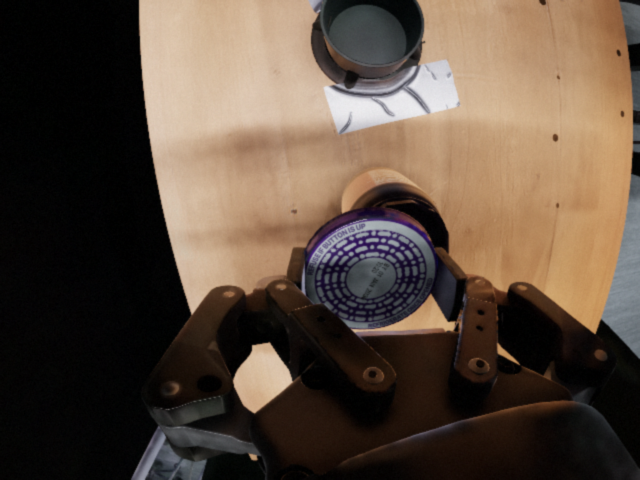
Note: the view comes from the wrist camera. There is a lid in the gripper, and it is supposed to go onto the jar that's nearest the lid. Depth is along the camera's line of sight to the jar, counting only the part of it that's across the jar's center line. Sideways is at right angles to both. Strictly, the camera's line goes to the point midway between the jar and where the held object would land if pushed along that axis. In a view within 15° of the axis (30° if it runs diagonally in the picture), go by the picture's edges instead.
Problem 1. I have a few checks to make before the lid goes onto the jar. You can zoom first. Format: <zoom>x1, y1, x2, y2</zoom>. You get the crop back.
<zoom>220, 130, 510, 420</zoom>
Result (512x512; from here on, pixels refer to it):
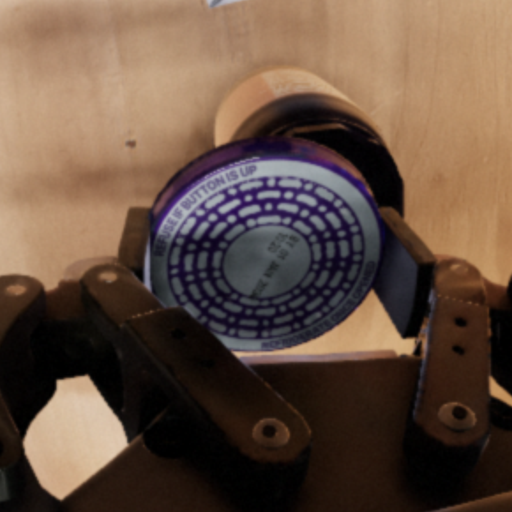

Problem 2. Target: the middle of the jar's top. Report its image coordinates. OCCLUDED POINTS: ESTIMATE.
[324, 212]

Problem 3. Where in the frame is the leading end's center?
[263, 246]

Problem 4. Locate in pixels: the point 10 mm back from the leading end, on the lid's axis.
[268, 267]

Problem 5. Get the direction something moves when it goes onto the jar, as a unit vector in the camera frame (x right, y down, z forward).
[0.05, -0.34, 0.94]

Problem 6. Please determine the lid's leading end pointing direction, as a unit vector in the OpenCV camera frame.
[-0.01, -0.48, 0.88]

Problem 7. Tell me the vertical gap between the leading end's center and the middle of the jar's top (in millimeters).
34.8 mm

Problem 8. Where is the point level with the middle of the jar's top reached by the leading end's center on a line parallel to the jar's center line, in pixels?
[253, 201]

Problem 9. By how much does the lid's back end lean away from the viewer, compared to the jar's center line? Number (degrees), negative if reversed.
+9

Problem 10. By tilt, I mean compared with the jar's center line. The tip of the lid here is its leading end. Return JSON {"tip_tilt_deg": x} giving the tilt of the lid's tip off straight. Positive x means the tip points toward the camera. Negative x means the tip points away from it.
{"tip_tilt_deg": 9}

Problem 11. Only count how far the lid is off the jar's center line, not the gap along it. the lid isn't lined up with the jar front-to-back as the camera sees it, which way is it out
forward, toward the camera

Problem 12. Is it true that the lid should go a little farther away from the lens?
Yes

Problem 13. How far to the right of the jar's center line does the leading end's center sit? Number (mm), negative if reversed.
-21.1

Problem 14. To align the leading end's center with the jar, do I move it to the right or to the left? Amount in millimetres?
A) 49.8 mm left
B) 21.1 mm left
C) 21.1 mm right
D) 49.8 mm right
C
